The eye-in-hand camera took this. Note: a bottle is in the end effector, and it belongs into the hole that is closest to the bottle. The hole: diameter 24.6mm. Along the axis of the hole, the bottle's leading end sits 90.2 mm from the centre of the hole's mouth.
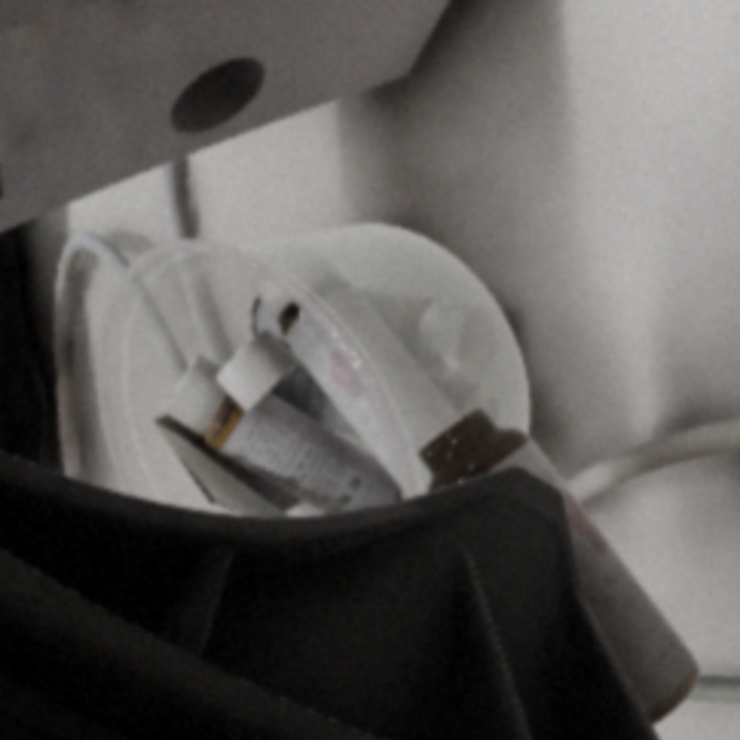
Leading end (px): (450,430)
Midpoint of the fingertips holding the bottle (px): (488,514)
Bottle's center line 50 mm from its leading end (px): (598,629)
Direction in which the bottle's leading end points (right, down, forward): [-0.59, -0.79, 0.20]
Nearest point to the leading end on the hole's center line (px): (449,430)
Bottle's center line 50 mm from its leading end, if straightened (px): (596,629)
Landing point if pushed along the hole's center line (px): (215,91)

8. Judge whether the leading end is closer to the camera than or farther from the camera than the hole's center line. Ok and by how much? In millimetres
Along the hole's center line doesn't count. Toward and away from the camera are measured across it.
Closer, 3 mm

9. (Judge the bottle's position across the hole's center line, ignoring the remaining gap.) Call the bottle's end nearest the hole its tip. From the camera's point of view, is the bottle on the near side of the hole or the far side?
The near side.
